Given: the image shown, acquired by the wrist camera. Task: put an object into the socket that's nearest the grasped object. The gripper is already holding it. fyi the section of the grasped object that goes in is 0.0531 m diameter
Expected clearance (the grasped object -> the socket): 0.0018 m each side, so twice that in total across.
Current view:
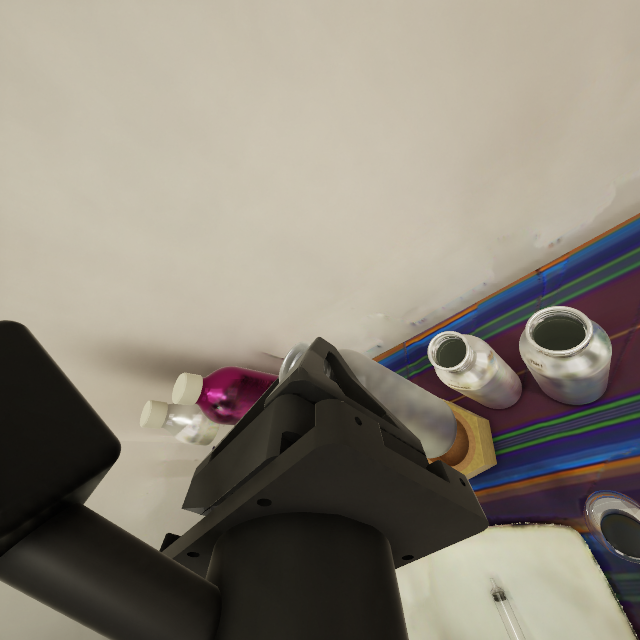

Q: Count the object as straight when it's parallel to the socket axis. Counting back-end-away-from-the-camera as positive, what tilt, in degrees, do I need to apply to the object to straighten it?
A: -5 degrees

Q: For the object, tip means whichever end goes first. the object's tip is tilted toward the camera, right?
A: yes

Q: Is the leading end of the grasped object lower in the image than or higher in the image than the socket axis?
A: Higher

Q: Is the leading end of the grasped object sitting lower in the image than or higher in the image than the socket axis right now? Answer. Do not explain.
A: Higher

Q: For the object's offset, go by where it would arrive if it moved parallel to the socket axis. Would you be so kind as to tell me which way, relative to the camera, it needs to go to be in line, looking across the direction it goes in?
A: Away from the camera

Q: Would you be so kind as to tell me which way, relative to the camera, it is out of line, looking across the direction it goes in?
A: Toward the camera
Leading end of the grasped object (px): (427, 425)
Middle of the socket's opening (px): (441, 438)
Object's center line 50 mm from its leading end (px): (394, 411)
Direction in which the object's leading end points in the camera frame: [0.74, 0.43, 0.52]

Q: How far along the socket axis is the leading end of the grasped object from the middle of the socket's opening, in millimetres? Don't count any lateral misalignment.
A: Can't tell exactly at this size: roughly 57 to 94 mm. A closer look would help.
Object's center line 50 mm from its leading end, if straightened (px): (398, 420)
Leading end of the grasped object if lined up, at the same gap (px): (403, 434)
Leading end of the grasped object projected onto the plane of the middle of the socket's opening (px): (462, 431)
